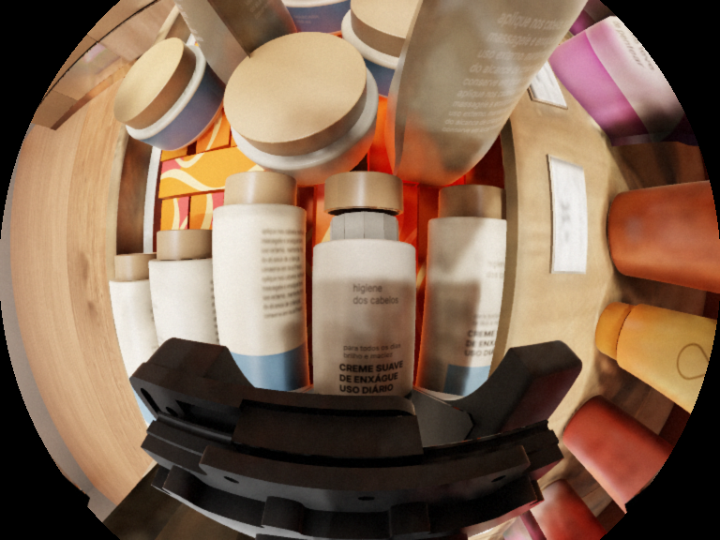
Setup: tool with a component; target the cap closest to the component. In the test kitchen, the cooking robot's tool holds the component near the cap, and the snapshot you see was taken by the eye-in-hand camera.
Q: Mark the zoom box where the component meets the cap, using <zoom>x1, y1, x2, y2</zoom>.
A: <zoom>220, 120, 540, 440</zoom>
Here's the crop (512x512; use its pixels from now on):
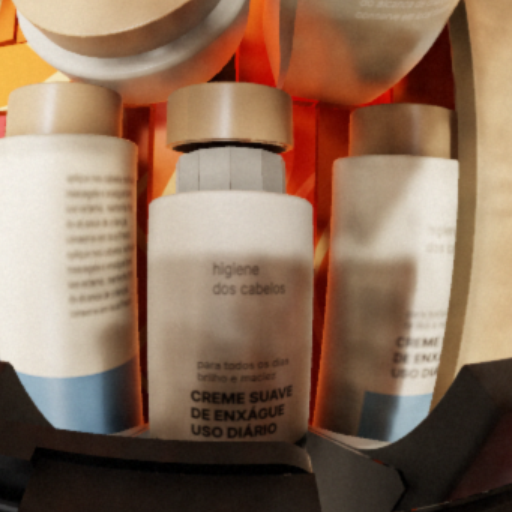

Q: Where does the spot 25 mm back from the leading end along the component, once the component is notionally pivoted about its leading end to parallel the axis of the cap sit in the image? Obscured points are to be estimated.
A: [229, 231]

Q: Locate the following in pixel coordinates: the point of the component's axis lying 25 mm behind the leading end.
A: [230, 231]

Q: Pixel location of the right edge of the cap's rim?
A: [286, 150]

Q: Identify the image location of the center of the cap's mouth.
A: [229, 149]

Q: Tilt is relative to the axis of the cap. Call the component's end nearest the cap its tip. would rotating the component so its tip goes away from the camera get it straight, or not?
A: no

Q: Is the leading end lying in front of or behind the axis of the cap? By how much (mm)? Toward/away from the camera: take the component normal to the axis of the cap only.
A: Hard to tell from this view: probably between 11.0 mm in front and 8.0 mm behind. A closer look or another angle would help.

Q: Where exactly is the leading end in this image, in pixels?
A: [230, 162]

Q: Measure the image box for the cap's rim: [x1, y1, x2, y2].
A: [172, 141, 286, 155]

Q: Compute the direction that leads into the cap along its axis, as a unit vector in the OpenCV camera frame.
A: [0.01, -0.99, -0.10]

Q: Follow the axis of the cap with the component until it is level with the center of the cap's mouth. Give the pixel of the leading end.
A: [230, 150]

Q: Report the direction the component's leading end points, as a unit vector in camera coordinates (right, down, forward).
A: [0.01, -1.00, 0.07]
